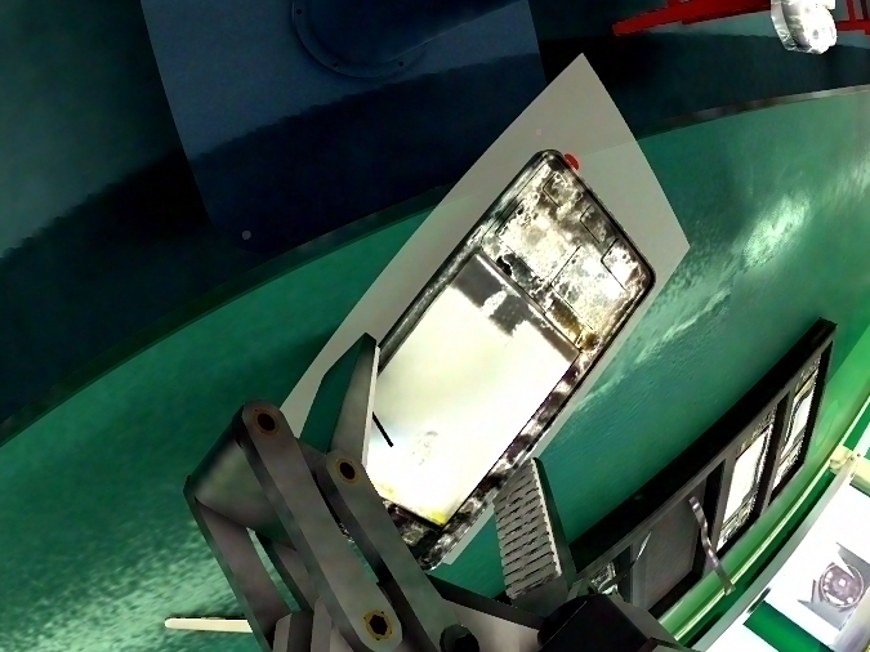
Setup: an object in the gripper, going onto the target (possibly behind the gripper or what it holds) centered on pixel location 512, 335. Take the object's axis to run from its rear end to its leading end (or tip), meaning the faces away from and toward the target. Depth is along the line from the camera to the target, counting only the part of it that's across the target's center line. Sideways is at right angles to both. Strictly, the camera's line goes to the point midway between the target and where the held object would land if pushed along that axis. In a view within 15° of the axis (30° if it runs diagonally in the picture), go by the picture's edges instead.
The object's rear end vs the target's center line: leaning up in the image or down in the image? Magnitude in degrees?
0.3 degrees up
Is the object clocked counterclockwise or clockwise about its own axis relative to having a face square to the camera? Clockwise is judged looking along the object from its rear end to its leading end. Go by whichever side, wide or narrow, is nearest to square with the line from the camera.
Clockwise
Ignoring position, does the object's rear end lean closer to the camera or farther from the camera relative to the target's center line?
Closer
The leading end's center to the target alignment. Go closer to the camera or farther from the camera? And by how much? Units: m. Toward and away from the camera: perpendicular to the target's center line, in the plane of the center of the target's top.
0.0125 m farther
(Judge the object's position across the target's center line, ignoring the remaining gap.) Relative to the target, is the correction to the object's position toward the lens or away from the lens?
Away from the lens
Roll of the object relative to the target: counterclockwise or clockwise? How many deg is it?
0.8 degrees counterclockwise
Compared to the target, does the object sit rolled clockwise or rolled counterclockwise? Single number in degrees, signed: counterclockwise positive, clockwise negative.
0.8
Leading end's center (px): (482, 369)
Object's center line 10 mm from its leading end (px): (493, 377)
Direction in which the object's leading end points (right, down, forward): [-0.40, -0.29, 0.87]
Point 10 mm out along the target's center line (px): (526, 343)
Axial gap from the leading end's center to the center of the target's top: 0.0102 m
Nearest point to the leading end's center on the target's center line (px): (527, 343)
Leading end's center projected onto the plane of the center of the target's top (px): (468, 359)
